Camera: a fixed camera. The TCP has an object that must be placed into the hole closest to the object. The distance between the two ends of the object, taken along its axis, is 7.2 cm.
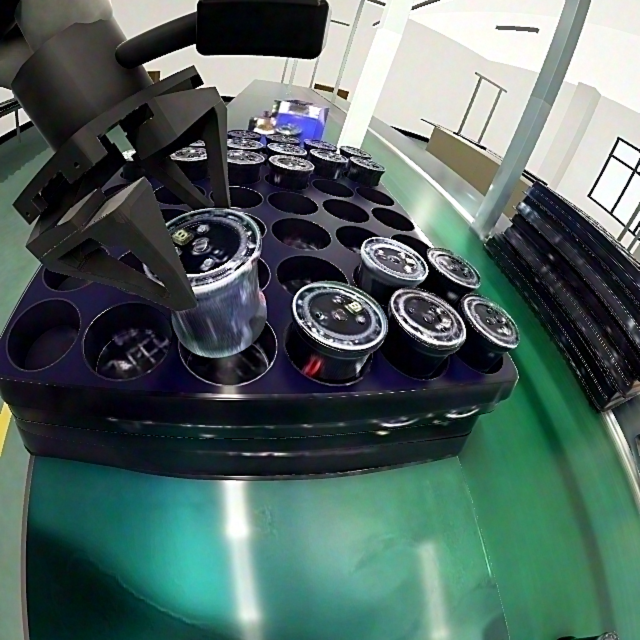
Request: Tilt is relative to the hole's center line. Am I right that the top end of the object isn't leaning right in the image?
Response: Yes
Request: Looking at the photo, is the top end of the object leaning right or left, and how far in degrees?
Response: Left, 11°
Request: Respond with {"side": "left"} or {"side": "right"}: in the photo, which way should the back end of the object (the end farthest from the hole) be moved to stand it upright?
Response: {"side": "right"}
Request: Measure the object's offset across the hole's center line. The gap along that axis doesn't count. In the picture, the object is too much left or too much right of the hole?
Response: Too much left
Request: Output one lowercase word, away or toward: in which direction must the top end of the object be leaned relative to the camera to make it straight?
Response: away
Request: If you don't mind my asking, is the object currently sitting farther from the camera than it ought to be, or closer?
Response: farther
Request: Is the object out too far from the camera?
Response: Yes
